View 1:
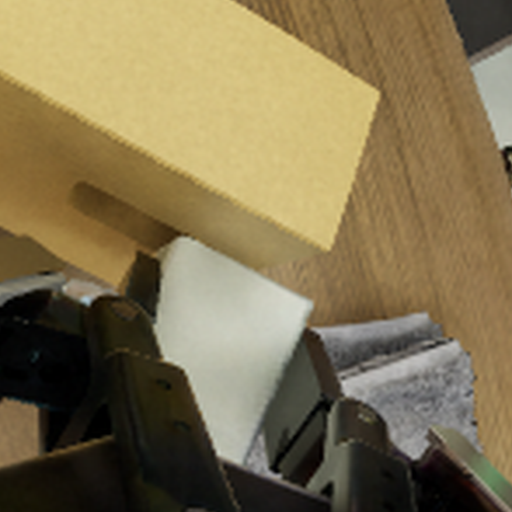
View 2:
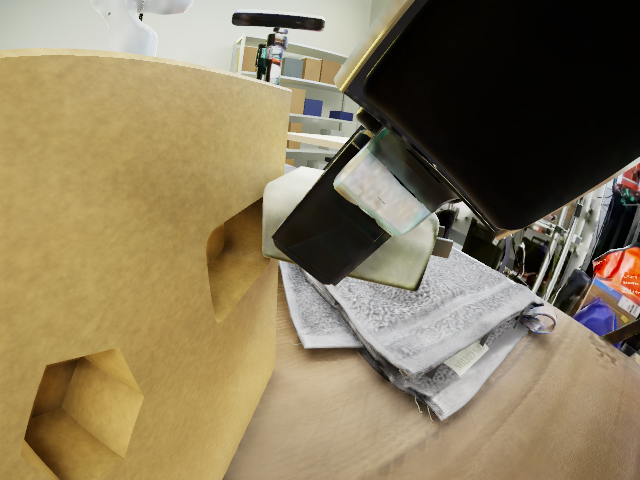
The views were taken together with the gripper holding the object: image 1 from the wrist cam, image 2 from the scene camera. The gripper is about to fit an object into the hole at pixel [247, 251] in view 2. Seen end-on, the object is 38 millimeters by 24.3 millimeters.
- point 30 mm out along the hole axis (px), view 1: (90, 339)
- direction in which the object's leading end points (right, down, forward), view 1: [0.39, -0.84, 0.37]
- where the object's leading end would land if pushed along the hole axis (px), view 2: (279, 206)
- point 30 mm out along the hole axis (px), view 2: (356, 274)
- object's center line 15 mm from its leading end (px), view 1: (212, 326)
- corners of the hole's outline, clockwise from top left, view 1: (80, 178), (230, 257), (191, 270), (60, 202)
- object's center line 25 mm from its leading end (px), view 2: (352, 221)
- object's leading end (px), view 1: (235, 271)
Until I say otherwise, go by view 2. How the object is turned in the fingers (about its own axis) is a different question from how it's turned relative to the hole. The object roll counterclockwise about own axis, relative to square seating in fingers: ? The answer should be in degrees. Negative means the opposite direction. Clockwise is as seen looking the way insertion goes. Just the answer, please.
-7
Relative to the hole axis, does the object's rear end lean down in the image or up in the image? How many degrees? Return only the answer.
1° down
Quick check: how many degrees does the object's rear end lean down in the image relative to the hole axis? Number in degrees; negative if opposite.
1
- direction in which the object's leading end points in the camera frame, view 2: [-0.97, -0.21, 0.14]
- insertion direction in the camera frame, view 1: [0.38, -0.84, 0.39]
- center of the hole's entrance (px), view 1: (141, 228)
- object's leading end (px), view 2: (280, 206)
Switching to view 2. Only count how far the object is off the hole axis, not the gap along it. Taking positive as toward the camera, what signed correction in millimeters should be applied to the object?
+20.8 mm
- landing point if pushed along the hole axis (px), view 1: (235, 270)
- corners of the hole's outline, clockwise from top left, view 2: (204, 235), (275, 188), (271, 259), (215, 332)
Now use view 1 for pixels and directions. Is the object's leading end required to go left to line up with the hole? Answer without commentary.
yes
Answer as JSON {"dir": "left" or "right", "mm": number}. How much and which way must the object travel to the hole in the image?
{"dir": "left", "mm": 25.7}
